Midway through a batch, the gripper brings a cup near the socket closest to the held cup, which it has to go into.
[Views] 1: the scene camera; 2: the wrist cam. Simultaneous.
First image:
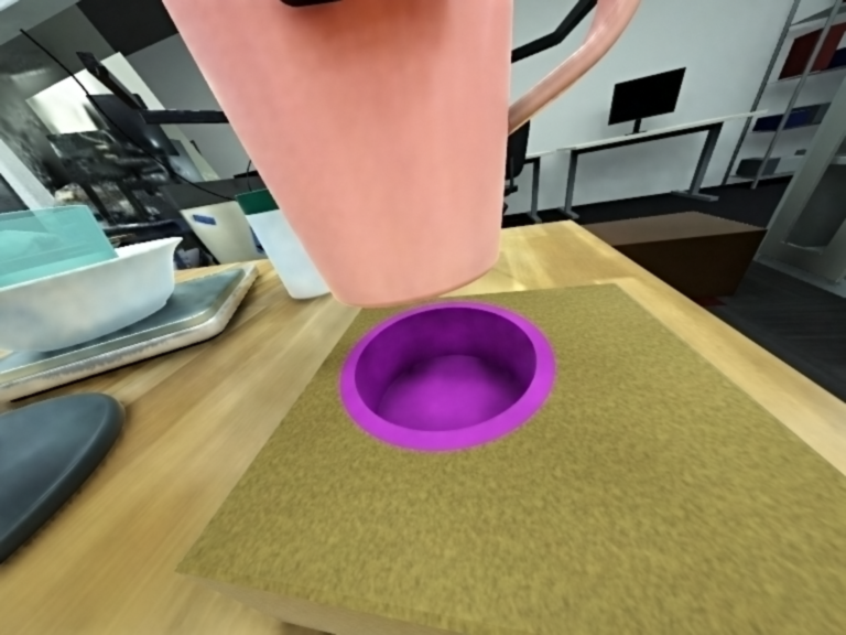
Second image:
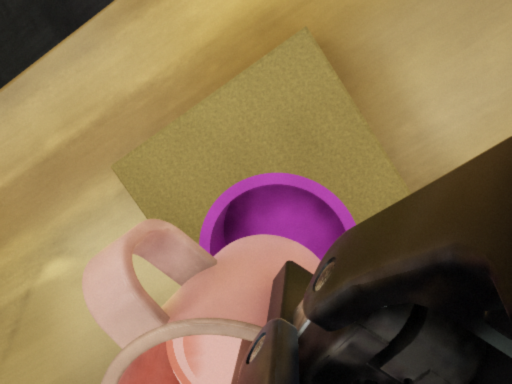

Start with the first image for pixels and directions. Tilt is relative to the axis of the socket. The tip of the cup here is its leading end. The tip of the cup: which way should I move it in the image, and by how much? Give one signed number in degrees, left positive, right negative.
3°
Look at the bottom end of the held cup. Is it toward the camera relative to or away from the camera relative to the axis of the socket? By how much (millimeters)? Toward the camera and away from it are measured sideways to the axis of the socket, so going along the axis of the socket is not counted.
away, 4.5 mm
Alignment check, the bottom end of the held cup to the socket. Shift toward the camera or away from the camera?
toward
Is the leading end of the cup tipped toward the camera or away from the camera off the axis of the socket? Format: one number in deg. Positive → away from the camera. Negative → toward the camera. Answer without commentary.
-5
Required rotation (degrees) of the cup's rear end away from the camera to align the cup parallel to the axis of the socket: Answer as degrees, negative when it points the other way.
-5
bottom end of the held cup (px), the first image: (415, 274)
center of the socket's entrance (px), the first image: (440, 351)
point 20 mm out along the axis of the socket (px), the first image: (431, 298)
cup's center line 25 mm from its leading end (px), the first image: (392, 179)
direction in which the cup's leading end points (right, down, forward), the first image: [0.22, 0.88, 0.43]
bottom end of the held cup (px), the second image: (269, 292)
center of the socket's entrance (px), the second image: (278, 253)
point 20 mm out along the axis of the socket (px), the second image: (272, 271)
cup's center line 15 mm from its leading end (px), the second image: (262, 316)
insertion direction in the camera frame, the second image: [0.15, -0.22, 0.96]
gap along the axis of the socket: 26.4 mm
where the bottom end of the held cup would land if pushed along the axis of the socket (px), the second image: (276, 265)
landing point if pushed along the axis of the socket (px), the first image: (429, 345)
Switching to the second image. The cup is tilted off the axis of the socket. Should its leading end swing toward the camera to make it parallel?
no
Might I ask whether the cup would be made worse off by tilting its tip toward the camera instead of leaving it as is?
Yes
